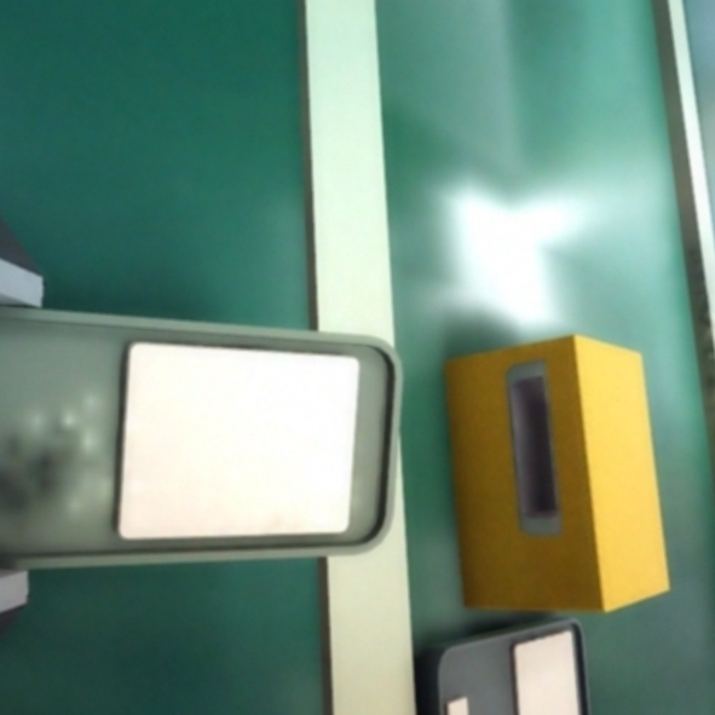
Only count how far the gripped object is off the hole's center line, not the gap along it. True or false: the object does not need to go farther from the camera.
False

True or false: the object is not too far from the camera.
True

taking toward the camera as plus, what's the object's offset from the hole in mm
+24 mm

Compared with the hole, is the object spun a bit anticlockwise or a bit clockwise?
clockwise

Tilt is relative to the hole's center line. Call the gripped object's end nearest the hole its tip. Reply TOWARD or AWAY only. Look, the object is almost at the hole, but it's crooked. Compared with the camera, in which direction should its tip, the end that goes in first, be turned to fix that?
AWAY

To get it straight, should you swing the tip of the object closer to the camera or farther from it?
farther
